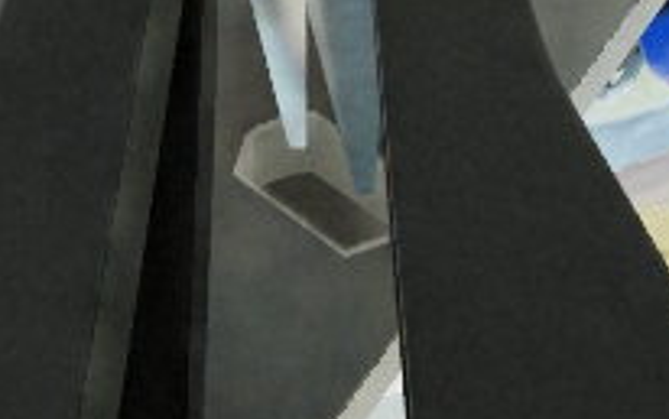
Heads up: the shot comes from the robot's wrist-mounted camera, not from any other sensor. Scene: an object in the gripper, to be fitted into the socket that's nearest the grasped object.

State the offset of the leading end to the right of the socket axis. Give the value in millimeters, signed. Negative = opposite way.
0.0
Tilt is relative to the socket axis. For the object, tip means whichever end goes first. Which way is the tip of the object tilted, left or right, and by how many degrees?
Right, 4 degrees
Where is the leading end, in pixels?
[331, 165]
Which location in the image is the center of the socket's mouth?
[330, 183]
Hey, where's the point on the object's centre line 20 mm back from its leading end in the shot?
[320, 83]
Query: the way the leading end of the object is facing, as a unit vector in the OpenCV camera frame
[0.00, 0.46, 0.89]
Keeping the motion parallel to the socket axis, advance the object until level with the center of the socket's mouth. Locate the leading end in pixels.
[330, 184]
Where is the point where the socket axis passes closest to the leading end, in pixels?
[332, 164]
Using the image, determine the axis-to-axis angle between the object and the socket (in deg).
4 degrees
